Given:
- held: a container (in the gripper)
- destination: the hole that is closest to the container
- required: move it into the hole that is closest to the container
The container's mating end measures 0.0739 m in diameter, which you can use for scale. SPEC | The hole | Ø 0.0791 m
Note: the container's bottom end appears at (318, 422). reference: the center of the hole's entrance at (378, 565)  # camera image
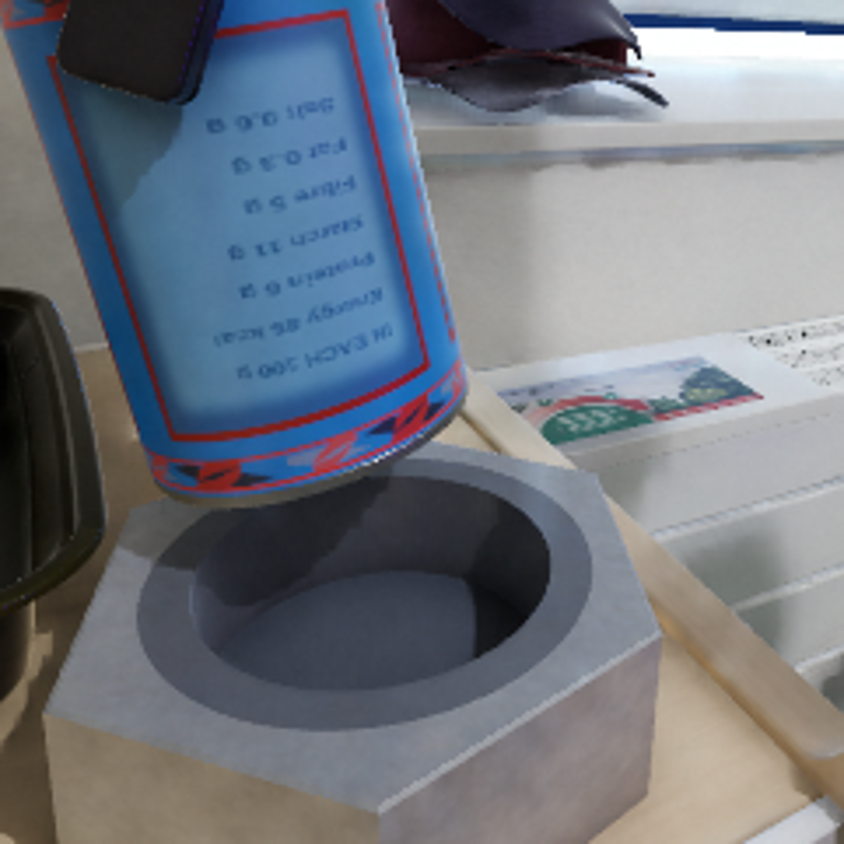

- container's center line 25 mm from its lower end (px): (292, 328)
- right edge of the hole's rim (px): (547, 545)
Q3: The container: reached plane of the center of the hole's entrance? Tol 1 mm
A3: no
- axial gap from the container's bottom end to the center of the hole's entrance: 24.8 mm
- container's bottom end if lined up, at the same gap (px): (378, 469)
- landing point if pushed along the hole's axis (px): (320, 512)
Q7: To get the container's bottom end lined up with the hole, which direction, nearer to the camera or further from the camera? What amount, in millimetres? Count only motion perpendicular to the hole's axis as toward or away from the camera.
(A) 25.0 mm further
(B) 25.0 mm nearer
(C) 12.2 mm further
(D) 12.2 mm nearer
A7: B
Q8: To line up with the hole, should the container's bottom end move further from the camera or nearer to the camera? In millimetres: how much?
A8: 25.0 mm nearer
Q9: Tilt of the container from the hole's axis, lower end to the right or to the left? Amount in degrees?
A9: 12° right
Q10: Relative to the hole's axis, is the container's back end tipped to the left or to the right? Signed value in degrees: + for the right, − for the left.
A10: -12
